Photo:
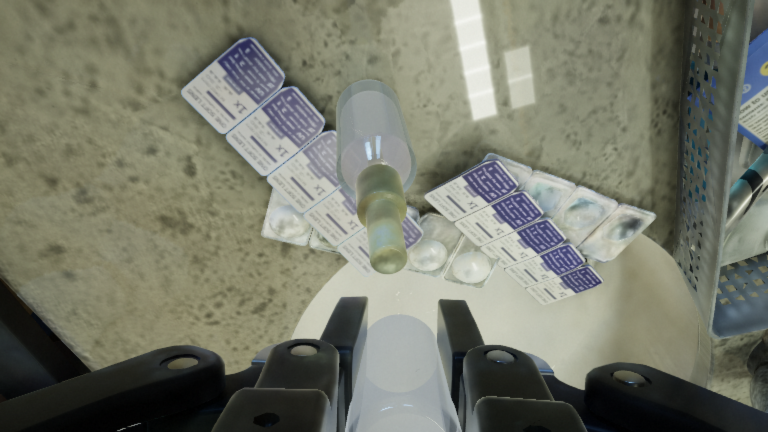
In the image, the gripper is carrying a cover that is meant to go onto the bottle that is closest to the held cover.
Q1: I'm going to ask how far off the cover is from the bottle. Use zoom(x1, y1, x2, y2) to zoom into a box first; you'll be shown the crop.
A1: zoom(240, 122, 550, 432)
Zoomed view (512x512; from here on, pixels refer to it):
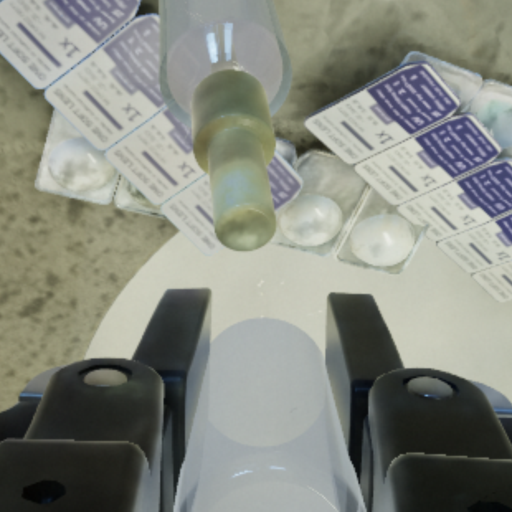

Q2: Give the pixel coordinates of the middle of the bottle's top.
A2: (246, 230)

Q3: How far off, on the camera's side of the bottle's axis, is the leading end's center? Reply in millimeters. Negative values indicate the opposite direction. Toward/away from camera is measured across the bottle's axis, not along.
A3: -5.0

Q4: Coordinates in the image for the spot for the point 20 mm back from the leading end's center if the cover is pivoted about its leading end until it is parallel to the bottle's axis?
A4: (276, 492)

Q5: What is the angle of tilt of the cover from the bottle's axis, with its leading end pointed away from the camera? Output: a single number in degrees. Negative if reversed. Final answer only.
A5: 32.1

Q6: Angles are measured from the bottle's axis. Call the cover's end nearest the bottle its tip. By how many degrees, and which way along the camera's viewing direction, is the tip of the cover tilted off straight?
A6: 32.1° away from the camera

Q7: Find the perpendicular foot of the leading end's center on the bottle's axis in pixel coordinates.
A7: (262, 360)

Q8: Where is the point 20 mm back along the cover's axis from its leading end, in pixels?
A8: (264, 426)

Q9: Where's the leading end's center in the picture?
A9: (262, 382)

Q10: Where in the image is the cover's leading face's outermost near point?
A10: (255, 316)

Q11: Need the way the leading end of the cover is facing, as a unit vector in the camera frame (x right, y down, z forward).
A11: [0.02, -0.03, 1.00]

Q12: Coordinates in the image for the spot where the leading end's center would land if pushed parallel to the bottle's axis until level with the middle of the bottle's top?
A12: (246, 251)

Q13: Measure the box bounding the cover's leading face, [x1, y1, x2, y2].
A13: [197, 318, 328, 446]
